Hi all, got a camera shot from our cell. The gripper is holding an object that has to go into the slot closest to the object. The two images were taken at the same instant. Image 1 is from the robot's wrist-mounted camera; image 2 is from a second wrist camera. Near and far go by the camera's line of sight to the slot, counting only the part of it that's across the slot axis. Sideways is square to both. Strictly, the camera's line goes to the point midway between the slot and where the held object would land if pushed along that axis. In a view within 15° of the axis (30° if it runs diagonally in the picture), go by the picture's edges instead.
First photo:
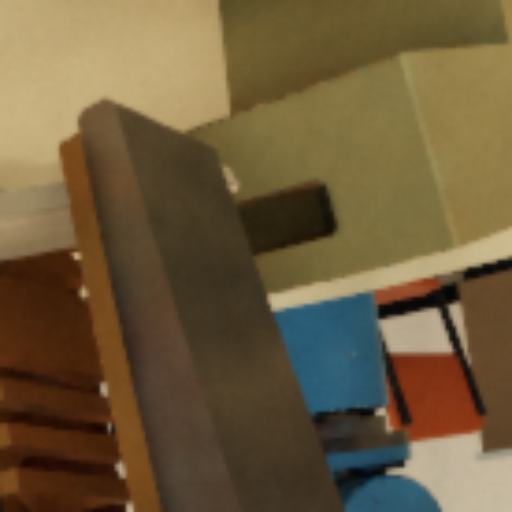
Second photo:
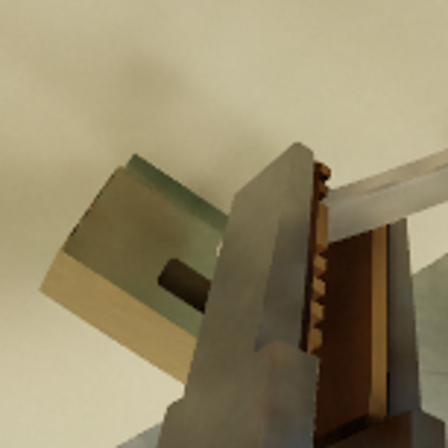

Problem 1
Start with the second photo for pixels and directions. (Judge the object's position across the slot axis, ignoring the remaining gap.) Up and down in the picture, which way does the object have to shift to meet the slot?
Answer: Down
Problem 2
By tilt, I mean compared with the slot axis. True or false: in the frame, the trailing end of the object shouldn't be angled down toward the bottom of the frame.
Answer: True
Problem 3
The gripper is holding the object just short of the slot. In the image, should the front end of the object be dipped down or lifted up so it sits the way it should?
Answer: down
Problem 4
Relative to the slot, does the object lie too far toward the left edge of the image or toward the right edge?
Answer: It lies too far toward the right edge.
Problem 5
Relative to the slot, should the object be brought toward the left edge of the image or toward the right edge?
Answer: It should be brought toward the left edge.
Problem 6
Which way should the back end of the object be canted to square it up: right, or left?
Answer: It should be canted left.
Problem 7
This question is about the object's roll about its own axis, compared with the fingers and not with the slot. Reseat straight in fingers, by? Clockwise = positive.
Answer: +8°
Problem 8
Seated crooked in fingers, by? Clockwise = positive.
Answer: -8°
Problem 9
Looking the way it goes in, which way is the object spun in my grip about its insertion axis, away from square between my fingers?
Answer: Counterclockwise
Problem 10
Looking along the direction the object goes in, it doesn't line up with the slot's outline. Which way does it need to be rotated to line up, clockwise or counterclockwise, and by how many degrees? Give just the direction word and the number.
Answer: clockwise 18
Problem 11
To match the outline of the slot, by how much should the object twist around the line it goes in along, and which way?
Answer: Clockwise, 18°.
